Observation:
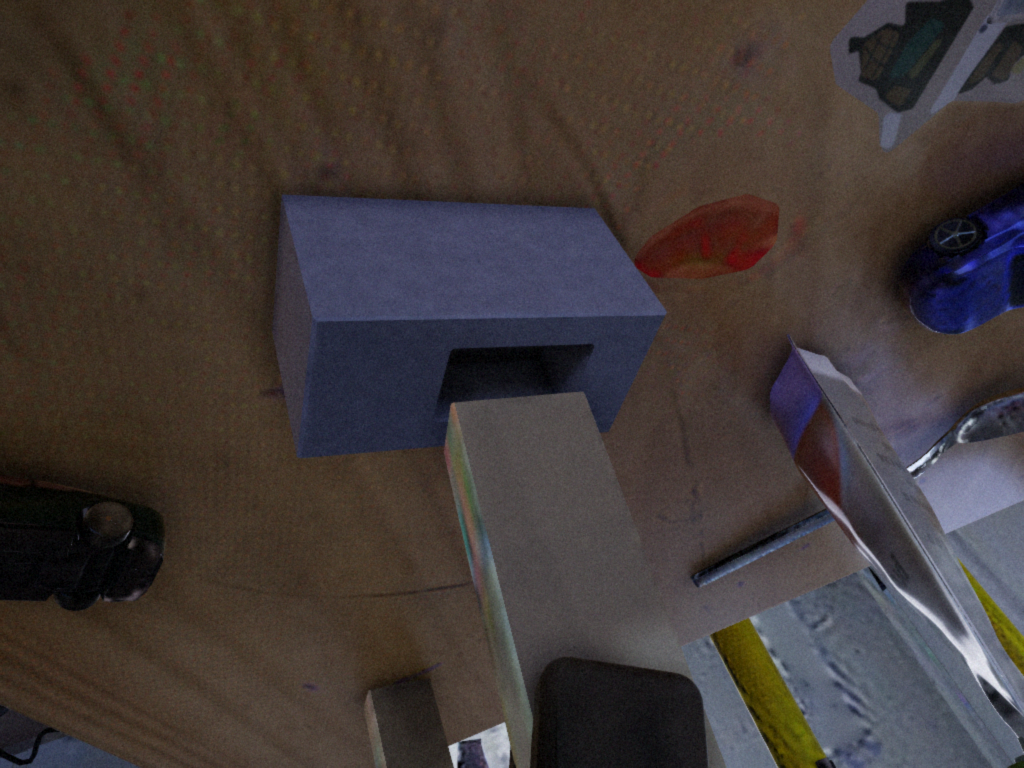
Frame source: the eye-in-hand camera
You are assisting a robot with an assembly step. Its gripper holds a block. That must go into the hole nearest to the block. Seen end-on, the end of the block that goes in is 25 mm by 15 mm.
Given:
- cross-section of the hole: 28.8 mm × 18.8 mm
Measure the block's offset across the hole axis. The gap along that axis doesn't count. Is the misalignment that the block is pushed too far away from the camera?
Yes
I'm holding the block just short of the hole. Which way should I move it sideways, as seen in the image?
Right.
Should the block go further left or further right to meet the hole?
right
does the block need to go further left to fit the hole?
no
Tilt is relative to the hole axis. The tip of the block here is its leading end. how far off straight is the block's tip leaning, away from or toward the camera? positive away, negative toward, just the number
-2°
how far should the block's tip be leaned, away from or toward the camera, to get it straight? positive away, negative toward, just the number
+2°
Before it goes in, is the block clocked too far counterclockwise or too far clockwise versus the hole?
counterclockwise
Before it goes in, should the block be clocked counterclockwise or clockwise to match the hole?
clockwise
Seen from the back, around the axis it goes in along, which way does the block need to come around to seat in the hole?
Clockwise
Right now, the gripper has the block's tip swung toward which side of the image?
Right
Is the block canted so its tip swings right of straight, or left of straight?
Right
